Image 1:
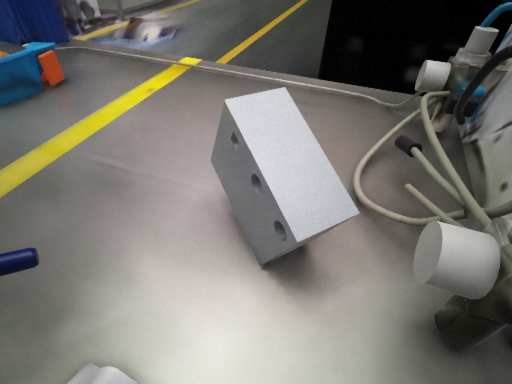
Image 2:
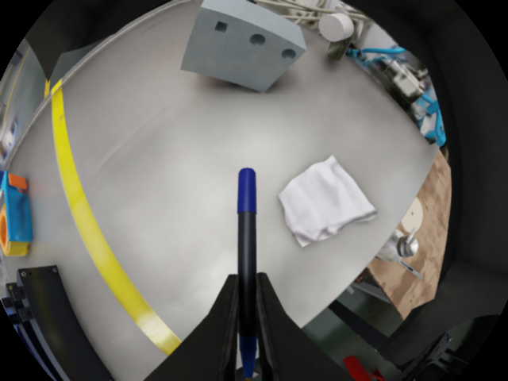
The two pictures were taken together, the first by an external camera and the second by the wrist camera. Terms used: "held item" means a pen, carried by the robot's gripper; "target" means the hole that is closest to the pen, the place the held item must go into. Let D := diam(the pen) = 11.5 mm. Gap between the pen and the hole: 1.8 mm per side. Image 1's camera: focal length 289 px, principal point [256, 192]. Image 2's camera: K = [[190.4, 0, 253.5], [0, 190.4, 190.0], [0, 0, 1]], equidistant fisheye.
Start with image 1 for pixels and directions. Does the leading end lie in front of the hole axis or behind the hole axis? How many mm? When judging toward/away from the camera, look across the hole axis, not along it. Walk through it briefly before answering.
Image 1: leading end at [37, 256], hole at [256, 184]
Image 2: leading end at [247, 171], hole at [257, 39]
Let g be the gap along the axis, d the offset away from image 1's camera, and s the offset downward in image 1
s ≈ -2.2 mm
In image 1 it looks 125.2 mm out along the axis: 0.92 g + 0.4 d = 125.2
In image 2 it looks -6.7 mm across the axis (right is positive): -0.74 d + 0.68 s = -6.7
Solving: g = 133.0 mm, d = 7.0 mm
Answer: Behind, 7.0 mm
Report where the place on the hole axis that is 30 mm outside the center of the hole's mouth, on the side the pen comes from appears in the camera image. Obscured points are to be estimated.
[217, 197]
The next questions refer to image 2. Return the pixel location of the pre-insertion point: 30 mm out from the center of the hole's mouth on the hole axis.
[257, 57]
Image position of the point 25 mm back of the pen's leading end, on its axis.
[247, 209]
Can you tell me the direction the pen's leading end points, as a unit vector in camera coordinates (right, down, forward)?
[-0.01, -0.93, 0.37]
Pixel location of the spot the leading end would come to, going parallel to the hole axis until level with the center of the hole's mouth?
[250, 42]
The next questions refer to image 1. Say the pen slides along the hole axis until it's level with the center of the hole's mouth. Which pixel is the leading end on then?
[251, 182]
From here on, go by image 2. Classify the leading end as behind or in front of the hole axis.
Behind
